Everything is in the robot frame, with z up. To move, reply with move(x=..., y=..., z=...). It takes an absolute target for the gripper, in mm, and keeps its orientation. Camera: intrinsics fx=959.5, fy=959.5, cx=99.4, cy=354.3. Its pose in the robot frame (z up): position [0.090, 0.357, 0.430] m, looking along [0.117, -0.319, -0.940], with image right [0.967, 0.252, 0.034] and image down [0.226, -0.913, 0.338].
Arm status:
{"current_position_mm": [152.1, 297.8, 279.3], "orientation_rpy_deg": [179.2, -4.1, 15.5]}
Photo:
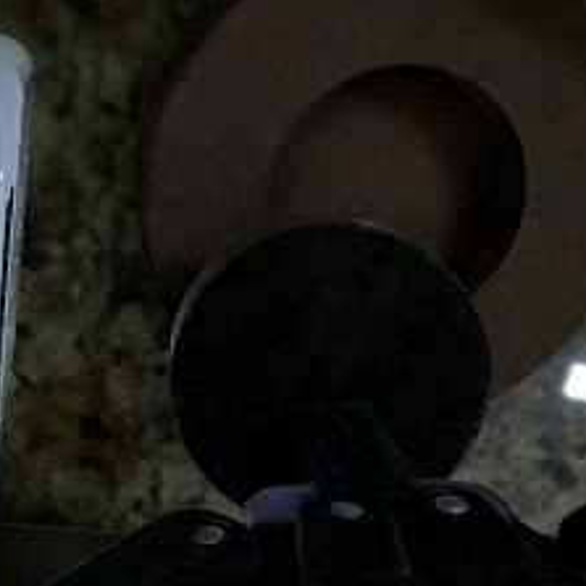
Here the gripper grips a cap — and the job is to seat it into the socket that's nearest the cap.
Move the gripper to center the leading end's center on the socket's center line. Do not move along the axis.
move(x=166.6, y=327.4, z=279.3)
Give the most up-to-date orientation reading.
[179.2, -4.1, 15.5]
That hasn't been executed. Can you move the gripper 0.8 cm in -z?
move(x=152.1, y=297.8, z=271.3)
